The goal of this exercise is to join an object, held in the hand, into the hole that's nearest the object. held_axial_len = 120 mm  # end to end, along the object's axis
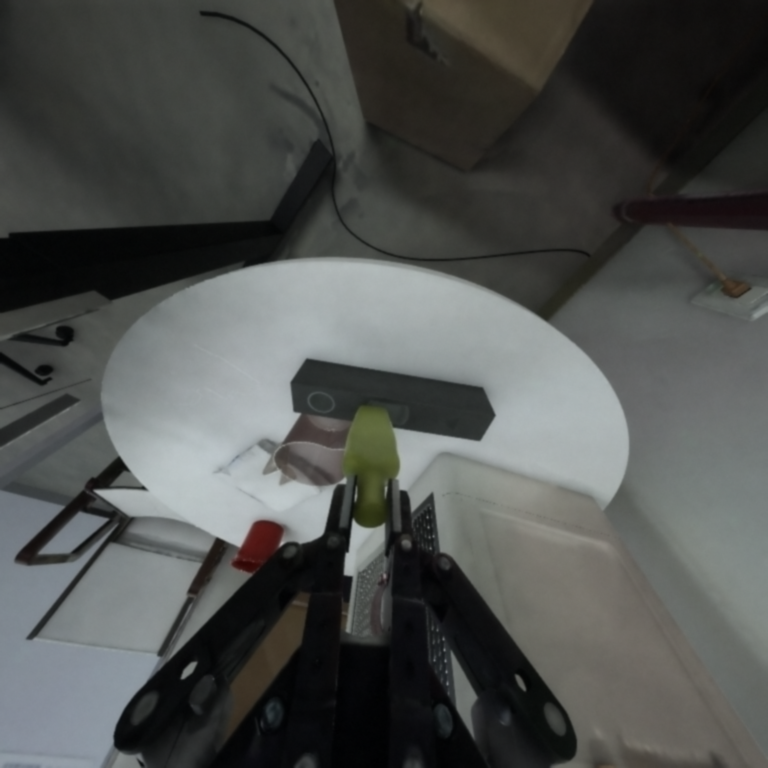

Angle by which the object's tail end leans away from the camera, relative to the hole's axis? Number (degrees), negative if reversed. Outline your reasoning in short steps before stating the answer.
If it were straight, the object would be seen about 44° from end-on
It's seen about 29° from end-on
Its tail end leans 44 - 29 = 15° nearer to the camera, so its leading end points further from the camera
So: -15
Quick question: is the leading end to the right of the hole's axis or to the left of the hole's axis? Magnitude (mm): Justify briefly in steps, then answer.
Leading end at x=371, y=415, hole at x=387, y=413
Gap along the axis ≈ 5.9 mm
Pushed straight in, it lands at x=372, y=412
Its miss has a component of 14.5 px to the left
Scale that way ≈ 0.93 px/mm
Offset = 14.5 / 0.93 = 15.6 mm
So: Left, 15.6 mm
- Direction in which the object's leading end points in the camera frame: [-0.04, -0.36, 0.93]
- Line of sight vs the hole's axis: 43°
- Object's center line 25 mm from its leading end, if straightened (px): x=369, y=433
